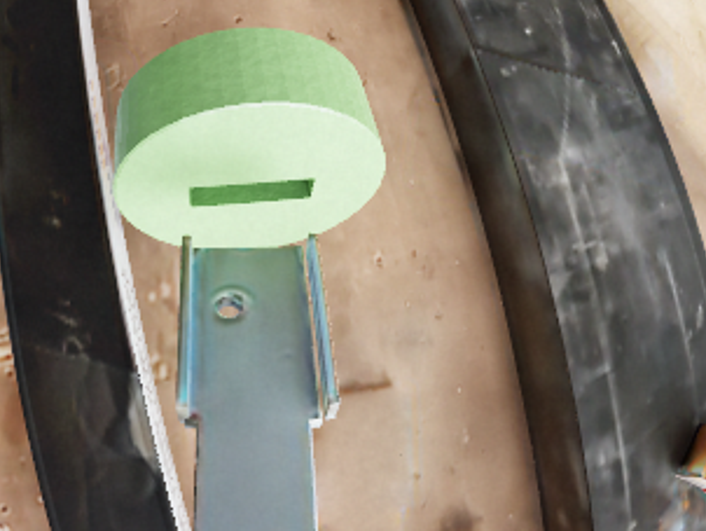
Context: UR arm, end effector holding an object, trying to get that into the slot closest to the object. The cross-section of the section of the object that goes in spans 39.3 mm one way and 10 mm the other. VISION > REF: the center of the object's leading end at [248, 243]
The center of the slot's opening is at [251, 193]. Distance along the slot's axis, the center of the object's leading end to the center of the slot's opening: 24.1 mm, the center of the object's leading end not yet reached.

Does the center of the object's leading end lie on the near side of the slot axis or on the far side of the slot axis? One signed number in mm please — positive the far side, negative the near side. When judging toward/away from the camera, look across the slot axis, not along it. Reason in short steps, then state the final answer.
Leading end at [248, 243], slot at [251, 193]
Gap along the axis ≈ 24.1 mm
Pushed straight in, it lands at [240, 175]
Its miss has a component of 18.9 px to the near side
Scale that way ≈ 1.6 px/mm
Offset = 18.9 / 1.6 = 11.8 mm
So: -11.8
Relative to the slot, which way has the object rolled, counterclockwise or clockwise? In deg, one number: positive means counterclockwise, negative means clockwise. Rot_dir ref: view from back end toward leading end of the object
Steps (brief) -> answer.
Across its leading end, its midline runs from [183, 244] to [314, 240]
Matched to the slot, that would run from [183, 243] to [314, 241]
So it's rolled about 1° counterclockwise
So: 1
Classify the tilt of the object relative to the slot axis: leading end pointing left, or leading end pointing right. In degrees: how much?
3° right
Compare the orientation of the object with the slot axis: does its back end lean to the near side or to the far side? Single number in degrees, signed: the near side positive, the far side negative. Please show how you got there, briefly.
If it were straight, the object would be seen about 64° from end-on
It's seen about 50° from end-on
Its back end leans 64 - 50 = 14° to the near side, so its leading end points to the far side
So: 14
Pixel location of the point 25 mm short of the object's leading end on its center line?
[251, 313]
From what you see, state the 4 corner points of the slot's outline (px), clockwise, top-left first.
[187, 187], [315, 177], [310, 197], [190, 207]
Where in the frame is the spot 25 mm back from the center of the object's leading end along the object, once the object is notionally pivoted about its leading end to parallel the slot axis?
[258, 322]
